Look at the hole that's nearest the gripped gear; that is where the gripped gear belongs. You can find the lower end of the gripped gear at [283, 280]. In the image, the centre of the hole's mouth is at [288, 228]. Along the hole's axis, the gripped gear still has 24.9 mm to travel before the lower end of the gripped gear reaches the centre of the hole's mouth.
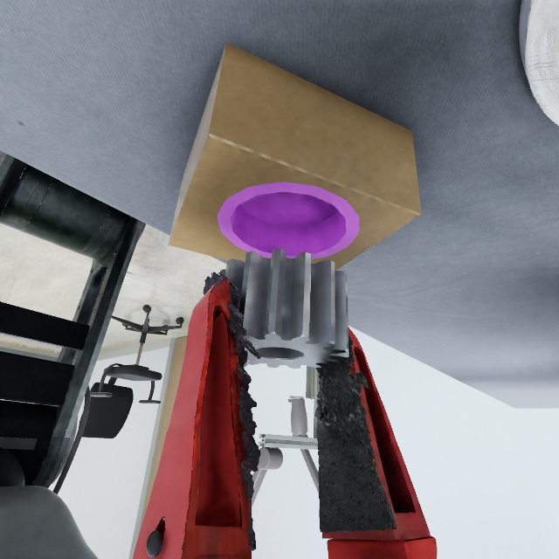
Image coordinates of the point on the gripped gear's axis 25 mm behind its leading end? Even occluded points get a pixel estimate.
[279, 354]
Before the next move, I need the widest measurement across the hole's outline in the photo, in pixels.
116 px
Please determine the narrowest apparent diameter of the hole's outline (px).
63 px
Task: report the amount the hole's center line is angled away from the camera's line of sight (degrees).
58°
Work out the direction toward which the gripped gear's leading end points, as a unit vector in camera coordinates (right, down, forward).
[0.06, -0.90, 0.43]
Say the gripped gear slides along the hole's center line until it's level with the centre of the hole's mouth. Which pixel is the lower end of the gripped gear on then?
[287, 218]
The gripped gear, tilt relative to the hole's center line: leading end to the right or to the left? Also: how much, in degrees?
0°
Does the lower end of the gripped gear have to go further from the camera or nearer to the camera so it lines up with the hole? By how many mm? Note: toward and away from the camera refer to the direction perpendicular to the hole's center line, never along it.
Further, 7.1 mm
